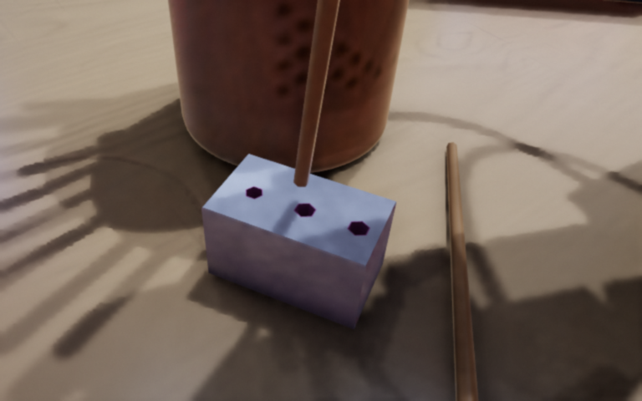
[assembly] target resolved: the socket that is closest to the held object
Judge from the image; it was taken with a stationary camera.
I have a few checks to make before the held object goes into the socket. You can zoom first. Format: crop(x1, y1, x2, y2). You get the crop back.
crop(240, 100, 380, 240)
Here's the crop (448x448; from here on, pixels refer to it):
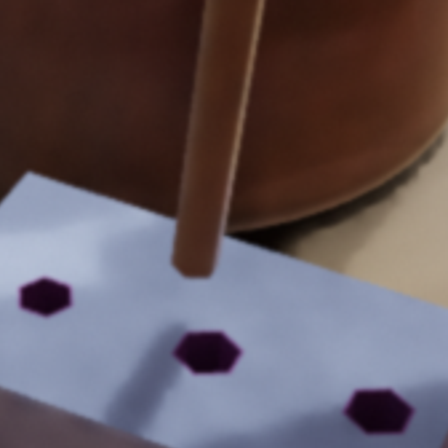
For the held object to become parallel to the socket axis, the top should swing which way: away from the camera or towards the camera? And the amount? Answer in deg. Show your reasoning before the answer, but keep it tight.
If it were straight, the held object would be seen about 49° from end-on
It's seen about 52° from end-on
Its top leans 52 - 49 = 3° away from the camera, so its leading end points towards the camera
=> Towards, 3 degrees
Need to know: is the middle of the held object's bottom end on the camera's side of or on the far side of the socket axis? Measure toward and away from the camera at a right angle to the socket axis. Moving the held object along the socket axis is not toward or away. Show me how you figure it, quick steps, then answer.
Leading end at (194, 264), socket at (208, 352)
Gap along the axis ≈ 7.5 mm
Pushed straight in, it lands at (191, 320)
Its miss has a component of 30.6 px away from the camera
Scale that way ≈ 6.85 px/mm
Offset = 30.6 / 6.85 = 4.5 mm
=> Far side
